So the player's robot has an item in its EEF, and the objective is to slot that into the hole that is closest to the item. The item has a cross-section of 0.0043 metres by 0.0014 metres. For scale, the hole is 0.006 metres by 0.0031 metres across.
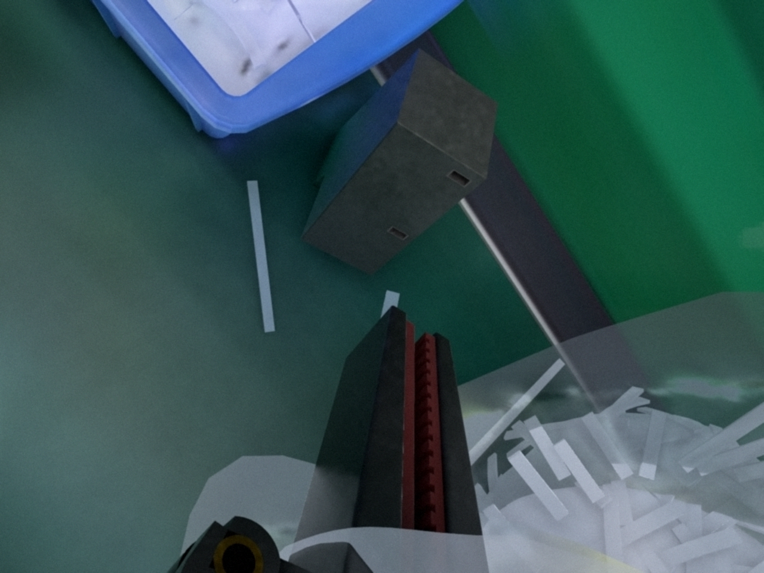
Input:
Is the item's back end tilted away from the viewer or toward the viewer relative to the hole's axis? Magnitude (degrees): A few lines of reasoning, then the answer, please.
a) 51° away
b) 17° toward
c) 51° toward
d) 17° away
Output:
If it were straight, the item would be seen about 58° from end-on
It's seen about 41° from end-on
Its back end leans 58 - 41 = 17° toward the viewer, so its leading end points away from the viewer
Answer: b

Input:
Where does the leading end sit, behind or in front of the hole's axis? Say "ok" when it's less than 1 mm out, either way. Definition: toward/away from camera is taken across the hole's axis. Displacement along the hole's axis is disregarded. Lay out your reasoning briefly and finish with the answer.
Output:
Leading end at (392, 293), hole at (397, 233)
Gap along the axis ≈ 25.2 mm
Pushed straight in, it lands at (407, 234)
Its miss has a component of 0.7 px toward the viewer
Scale that way ≈ 1.76 px/mm
Offset = 0.7 / 1.76 = 0.4 mm
Answer: ok

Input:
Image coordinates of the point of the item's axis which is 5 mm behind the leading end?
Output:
(390, 303)

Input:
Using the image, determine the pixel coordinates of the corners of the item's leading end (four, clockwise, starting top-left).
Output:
(387, 290), (399, 293), (398, 296), (386, 293)

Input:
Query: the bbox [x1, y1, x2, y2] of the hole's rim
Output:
[388, 227, 407, 239]

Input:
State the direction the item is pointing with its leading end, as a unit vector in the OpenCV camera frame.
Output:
[0.15, -0.64, 0.76]

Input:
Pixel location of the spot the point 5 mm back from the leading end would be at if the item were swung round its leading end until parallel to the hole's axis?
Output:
(389, 306)
